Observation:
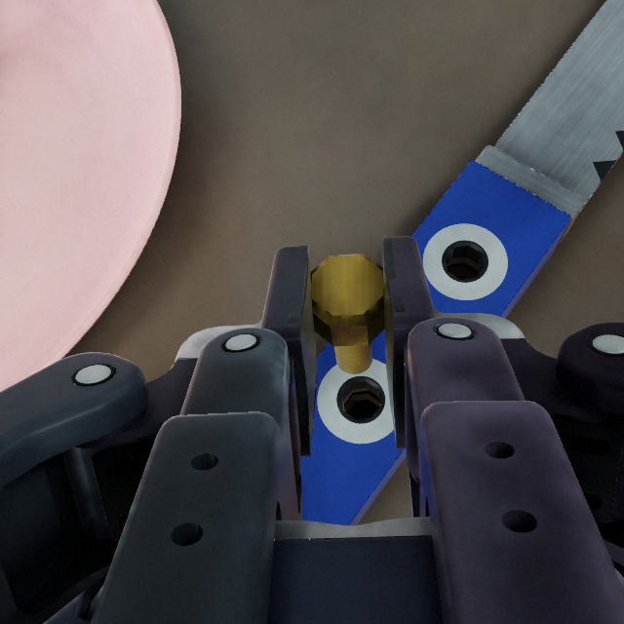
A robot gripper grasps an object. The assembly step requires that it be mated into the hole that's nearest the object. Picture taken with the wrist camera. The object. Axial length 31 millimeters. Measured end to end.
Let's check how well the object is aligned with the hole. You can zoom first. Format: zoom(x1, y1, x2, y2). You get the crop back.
zoom(310, 230, 510, 430)
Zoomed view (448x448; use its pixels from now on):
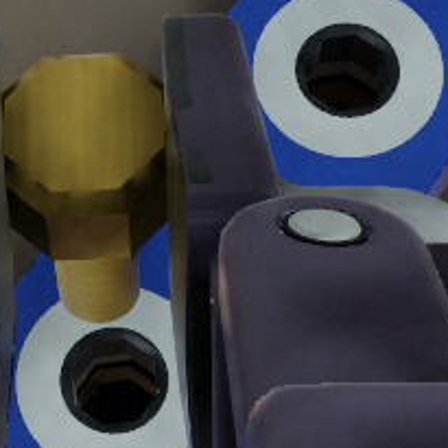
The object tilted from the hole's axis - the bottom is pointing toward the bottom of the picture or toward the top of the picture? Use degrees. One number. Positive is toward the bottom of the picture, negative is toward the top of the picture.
+12.3
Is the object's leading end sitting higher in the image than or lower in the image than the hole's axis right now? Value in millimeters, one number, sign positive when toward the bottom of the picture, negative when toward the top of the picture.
-5.1
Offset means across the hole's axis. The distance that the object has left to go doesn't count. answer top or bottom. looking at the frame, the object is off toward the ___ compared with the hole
top
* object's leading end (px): (100, 295)
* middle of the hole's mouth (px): (113, 379)
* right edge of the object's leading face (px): (138, 295)
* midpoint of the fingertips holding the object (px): (84, 132)
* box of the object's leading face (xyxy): [62, 262, 138, 330]
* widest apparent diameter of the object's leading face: 76 px
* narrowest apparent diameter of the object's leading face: 67 px
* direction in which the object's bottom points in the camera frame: [0.10, 0.52, 0.85]
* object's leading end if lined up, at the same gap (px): (107, 346)
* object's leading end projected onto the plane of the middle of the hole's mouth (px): (106, 332)
